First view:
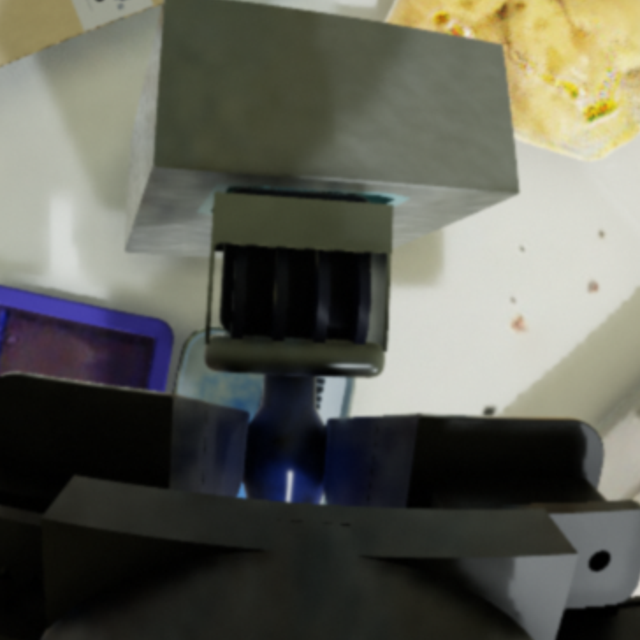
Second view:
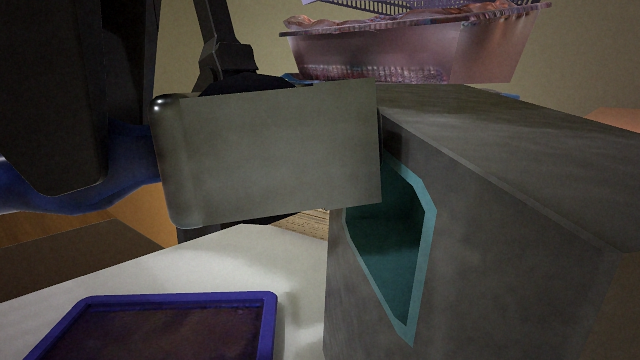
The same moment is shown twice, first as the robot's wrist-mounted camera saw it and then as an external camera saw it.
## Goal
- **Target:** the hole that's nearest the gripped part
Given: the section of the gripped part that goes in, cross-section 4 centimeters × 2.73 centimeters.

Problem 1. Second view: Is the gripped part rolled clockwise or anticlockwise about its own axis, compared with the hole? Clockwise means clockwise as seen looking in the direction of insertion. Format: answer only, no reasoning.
Anticlockwise
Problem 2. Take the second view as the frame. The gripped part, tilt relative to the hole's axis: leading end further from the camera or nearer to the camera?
Nearer
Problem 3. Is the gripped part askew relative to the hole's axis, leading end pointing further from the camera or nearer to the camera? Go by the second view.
Nearer
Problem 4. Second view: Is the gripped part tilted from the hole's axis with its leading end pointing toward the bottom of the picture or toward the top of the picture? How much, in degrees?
4 degrees up
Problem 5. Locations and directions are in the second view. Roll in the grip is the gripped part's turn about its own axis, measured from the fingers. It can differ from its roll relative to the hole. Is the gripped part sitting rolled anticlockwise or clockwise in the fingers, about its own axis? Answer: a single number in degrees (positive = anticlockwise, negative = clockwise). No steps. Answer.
-6
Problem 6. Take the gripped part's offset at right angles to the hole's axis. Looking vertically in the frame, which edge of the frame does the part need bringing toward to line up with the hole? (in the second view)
The bottom edge
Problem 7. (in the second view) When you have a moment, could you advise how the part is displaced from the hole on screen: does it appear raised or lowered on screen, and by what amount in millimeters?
Raised, 21.2 mm
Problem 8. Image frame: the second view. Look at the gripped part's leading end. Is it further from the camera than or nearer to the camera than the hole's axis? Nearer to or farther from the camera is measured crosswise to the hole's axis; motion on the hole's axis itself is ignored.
Nearer
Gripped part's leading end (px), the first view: (299, 193)
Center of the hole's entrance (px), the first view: (299, 205)
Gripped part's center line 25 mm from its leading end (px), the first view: (294, 299)
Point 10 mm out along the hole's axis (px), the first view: (300, 242)
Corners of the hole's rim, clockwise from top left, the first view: (231, 184), (399, 196), (354, 222), (208, 213)
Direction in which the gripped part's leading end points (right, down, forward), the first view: [0.05, -0.98, 0.17]
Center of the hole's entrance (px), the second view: (374, 217)
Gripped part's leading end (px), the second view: (362, 129)
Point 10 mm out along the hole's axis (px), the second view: (334, 221)
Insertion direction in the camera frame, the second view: [0.97, -0.06, 0.22]
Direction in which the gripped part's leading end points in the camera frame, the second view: [0.98, -0.13, 0.15]
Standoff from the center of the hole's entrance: 0.24 cm
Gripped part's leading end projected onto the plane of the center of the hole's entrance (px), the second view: (372, 129)
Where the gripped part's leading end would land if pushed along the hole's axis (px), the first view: (299, 184)
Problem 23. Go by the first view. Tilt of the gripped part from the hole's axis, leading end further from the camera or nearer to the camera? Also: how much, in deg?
5 degrees nearer
